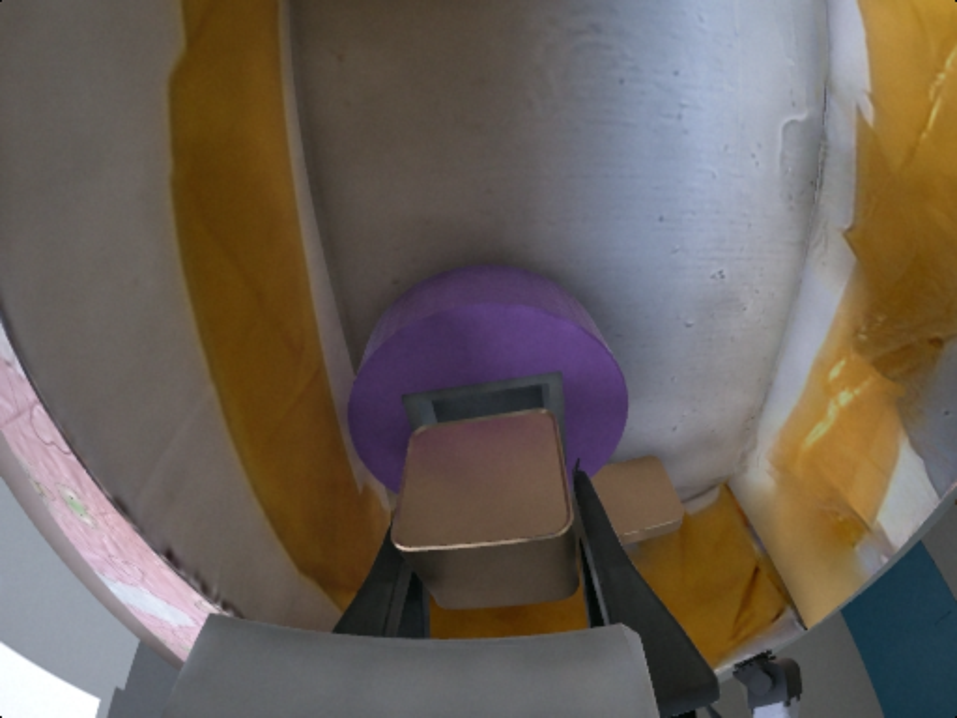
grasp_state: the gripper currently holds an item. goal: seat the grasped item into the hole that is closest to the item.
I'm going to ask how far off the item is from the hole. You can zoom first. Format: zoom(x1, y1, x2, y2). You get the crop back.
zoom(300, 310, 610, 620)
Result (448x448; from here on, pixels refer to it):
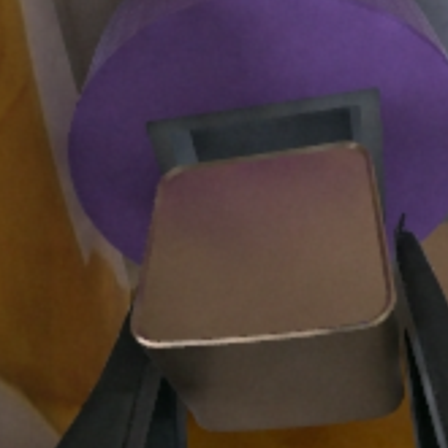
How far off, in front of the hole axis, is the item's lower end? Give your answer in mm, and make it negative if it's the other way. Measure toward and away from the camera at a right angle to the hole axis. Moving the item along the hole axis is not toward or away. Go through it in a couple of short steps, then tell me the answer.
Leading end at (279, 212), hole at (275, 180)
Gap along the axis ≈ 15.3 mm
Pushed straight in, it lands at (275, 169)
Its miss has a component of 11.3 px toward the viewer
Scale that way ≈ 2.82 px/mm
Offset = 11.3 / 2.82 = 4.0 mm
So: 4.0
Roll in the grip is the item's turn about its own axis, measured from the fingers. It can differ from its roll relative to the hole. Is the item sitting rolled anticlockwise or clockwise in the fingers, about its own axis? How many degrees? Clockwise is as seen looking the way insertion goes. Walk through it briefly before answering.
Across its leading end, its midline runs from (194, 222) to (367, 199)
Square in the fingers, that would run from (192, 218) to (368, 203)
So it's rolled about 4° anticlockwise
So: 4 degrees anticlockwise
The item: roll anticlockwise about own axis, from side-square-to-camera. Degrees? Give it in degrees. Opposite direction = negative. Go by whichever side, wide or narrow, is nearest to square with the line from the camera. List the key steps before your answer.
Across its leading end, its midline runs from (194, 222) to (367, 199)
Square to the camera, that would run from (190, 212) to (367, 210)
So it's rolled about 11° anticlockwise
So: 11
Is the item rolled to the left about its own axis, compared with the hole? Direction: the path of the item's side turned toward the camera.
yes
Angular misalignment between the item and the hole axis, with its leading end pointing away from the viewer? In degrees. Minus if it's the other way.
-1
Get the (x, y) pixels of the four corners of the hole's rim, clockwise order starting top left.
(166, 133), (361, 104), (368, 219), (202, 242)
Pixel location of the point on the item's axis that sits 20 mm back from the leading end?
(279, 280)
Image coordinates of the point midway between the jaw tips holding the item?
(280, 258)
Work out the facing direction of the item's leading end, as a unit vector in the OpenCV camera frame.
[0.02, -0.56, 0.83]
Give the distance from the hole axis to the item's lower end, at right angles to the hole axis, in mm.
4.0
